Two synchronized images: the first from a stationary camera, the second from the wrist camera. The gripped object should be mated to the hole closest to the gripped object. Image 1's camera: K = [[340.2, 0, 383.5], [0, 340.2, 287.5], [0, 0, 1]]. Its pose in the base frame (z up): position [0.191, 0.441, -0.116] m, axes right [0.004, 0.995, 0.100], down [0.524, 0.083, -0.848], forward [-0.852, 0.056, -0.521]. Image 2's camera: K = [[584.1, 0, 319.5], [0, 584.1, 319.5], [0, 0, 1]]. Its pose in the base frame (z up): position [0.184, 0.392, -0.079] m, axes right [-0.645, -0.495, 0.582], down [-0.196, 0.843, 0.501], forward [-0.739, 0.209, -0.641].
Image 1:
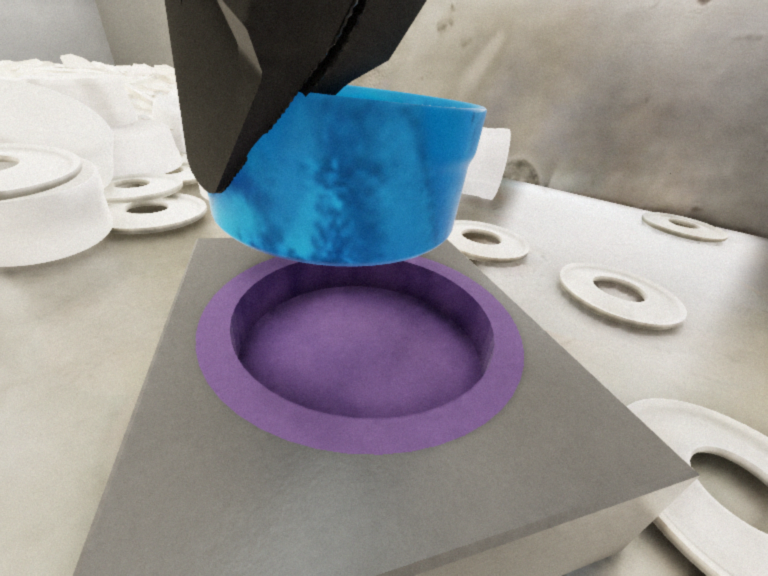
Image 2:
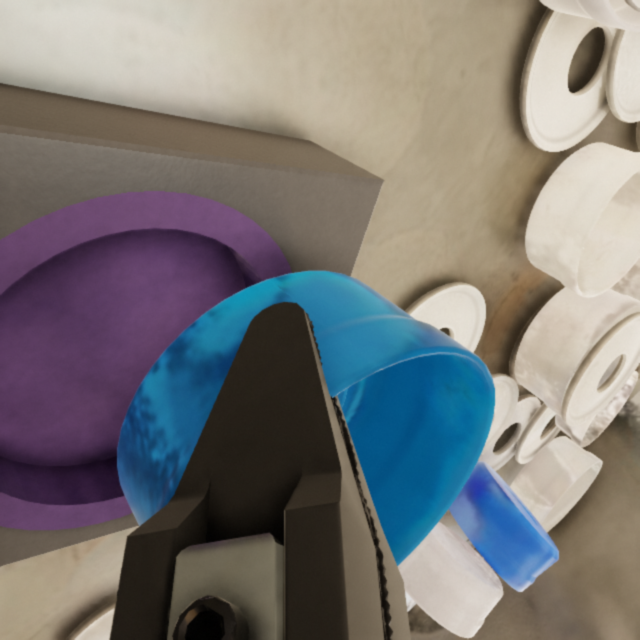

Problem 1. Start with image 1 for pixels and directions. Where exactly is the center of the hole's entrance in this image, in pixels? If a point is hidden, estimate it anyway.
x=366, y=311
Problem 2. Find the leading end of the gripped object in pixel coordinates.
x=338, y=217
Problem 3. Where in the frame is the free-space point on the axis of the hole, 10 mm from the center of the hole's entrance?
x=370, y=275
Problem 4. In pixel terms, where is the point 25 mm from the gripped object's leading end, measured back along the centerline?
x=342, y=105
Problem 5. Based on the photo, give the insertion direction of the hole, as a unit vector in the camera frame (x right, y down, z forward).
[-0.10, 0.85, 0.52]
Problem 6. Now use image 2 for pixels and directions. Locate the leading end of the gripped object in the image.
x=265, y=402
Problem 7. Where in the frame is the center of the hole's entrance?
x=136, y=379
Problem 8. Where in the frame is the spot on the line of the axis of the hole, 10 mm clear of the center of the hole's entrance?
x=158, y=411
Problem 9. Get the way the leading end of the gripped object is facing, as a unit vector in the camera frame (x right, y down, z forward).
[-0.58, -0.51, 0.64]
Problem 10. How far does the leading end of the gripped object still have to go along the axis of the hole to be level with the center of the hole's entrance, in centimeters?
1.75 cm
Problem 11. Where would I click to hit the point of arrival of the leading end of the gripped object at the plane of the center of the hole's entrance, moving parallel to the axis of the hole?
x=220, y=351
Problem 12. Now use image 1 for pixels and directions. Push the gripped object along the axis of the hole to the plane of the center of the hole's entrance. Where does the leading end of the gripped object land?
x=336, y=277
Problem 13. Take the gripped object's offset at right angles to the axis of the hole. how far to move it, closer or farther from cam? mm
closer, 15.4 mm
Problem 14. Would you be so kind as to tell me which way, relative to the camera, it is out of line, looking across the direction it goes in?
Away from the camera
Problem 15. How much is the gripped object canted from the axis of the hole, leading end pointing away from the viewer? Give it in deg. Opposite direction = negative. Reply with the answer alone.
0
